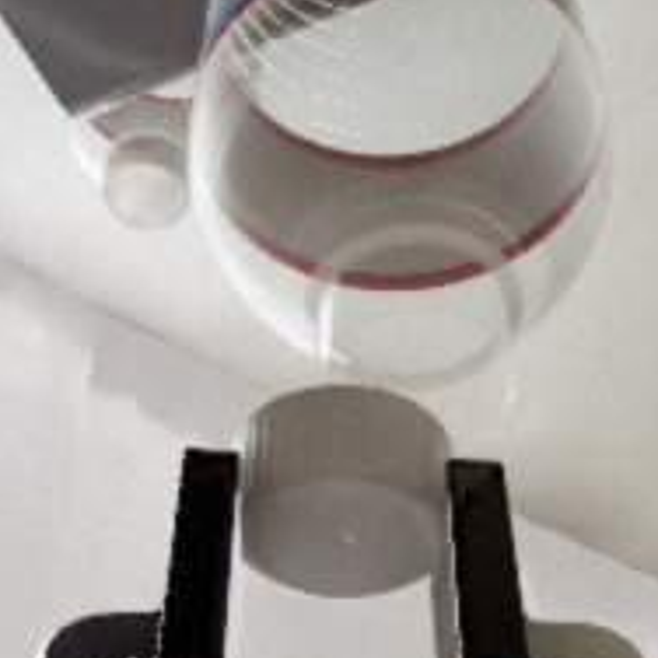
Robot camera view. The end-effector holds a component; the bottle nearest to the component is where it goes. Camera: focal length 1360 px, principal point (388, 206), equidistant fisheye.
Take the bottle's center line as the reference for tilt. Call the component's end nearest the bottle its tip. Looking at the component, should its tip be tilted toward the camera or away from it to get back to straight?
away
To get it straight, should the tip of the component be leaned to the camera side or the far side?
Lean it 2.5° to the far side.
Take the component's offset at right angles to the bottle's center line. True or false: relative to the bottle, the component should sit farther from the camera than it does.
False
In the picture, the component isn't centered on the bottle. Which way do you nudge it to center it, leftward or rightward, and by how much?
Rightward, 10.0 mm
